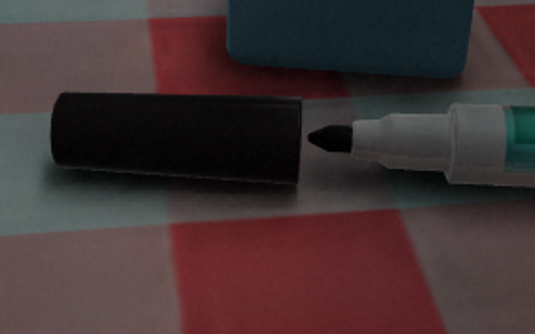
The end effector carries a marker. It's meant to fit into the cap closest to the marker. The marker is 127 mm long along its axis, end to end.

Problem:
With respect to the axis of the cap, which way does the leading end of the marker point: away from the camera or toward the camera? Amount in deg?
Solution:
Toward, 1°
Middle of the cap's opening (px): [300, 140]
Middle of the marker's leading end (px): [307, 137]
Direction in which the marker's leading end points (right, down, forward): [-1.00, -0.04, -0.01]
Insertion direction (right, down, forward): [-1.00, -0.05, 0.00]
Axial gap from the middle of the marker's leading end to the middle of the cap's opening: 1.3 mm
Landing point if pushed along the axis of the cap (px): [300, 137]
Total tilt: 1°
